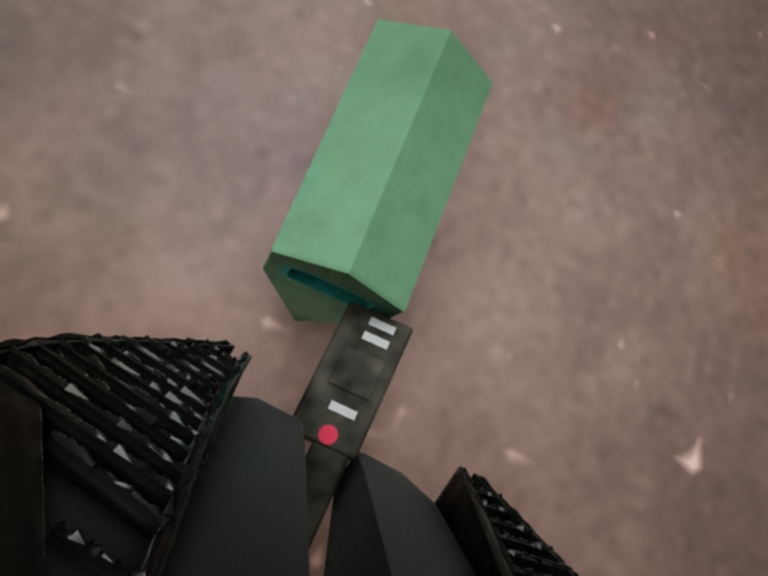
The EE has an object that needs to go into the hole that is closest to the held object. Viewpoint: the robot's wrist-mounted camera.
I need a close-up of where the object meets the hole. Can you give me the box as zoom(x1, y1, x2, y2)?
zoom(190, 210, 500, 520)
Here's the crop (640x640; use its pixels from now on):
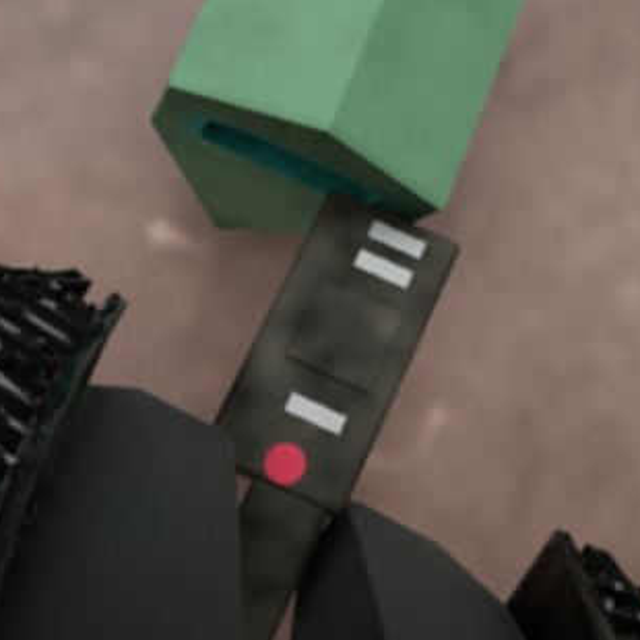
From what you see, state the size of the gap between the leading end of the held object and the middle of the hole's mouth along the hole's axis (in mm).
1
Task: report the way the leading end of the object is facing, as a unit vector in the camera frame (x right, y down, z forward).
[0.40, -0.83, 0.38]
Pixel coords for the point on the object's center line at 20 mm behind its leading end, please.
(300, 421)
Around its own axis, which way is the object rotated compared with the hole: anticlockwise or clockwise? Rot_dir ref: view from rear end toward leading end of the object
Anticlockwise
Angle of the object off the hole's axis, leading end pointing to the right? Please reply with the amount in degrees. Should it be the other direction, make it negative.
4
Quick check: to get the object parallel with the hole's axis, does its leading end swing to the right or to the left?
Left
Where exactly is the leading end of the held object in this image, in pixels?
(394, 221)
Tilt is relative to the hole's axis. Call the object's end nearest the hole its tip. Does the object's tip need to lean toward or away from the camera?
It needs to lean toward the camera.
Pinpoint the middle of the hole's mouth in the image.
(289, 164)
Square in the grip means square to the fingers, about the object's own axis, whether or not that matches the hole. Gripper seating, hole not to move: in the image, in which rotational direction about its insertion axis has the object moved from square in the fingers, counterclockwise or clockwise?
Counterclockwise
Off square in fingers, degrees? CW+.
-15°
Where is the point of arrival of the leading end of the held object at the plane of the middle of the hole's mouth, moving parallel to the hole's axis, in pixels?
(397, 214)
